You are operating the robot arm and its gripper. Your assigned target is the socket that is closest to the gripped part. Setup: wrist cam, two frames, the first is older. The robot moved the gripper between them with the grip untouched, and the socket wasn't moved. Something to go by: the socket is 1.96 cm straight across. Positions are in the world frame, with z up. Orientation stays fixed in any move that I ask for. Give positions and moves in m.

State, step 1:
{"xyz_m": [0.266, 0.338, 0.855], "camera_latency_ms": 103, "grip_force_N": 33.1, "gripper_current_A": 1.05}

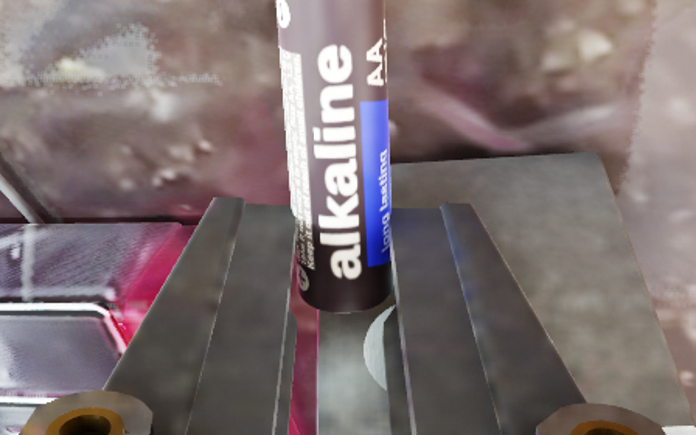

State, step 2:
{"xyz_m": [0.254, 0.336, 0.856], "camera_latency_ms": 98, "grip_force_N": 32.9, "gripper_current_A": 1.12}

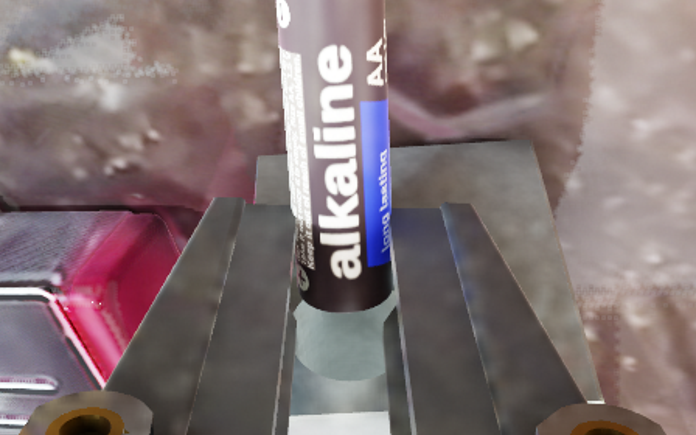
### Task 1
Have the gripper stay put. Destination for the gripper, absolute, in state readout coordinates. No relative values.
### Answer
[0.254, 0.336, 0.856]
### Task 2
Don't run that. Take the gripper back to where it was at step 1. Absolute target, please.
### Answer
[0.266, 0.338, 0.855]
